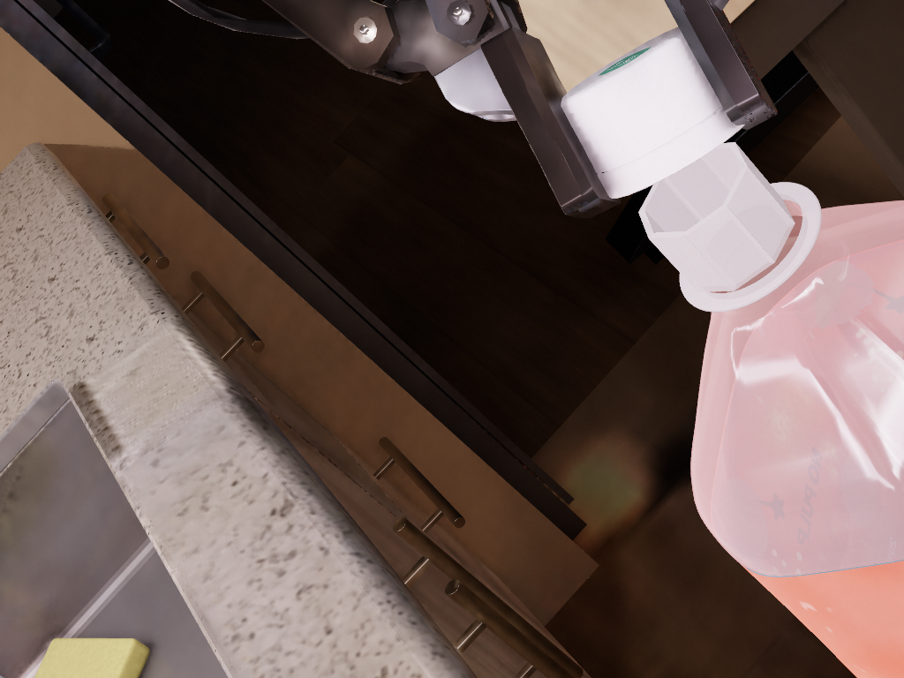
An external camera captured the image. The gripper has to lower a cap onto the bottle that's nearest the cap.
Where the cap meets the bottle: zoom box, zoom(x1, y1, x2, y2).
zoom(550, 40, 800, 290)
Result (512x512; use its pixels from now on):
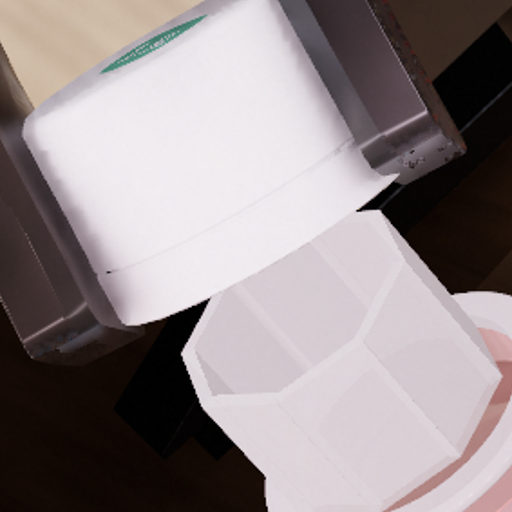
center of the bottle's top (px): [290, 308]
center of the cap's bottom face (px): [265, 241]
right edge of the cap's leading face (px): [410, 155]
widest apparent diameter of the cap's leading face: 334 px
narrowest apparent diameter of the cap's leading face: 54 px
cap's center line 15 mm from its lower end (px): [187, 106]
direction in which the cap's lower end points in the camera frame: [0.52, 0.83, 0.19]
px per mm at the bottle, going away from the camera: 5.6
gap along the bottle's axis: 7 mm
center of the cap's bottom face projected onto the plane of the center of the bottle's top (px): [308, 290]
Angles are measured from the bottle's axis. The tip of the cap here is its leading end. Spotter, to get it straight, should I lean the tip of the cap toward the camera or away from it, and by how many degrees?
Away from the camera, 21.9°
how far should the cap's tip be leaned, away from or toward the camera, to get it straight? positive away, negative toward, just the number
+21.9°
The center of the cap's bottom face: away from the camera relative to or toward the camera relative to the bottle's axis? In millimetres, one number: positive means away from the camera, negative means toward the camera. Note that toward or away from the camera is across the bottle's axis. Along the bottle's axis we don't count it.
0
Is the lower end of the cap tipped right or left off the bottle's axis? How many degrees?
10.8 degrees left
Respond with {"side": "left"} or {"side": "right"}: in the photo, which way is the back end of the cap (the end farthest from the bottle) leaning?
{"side": "right"}
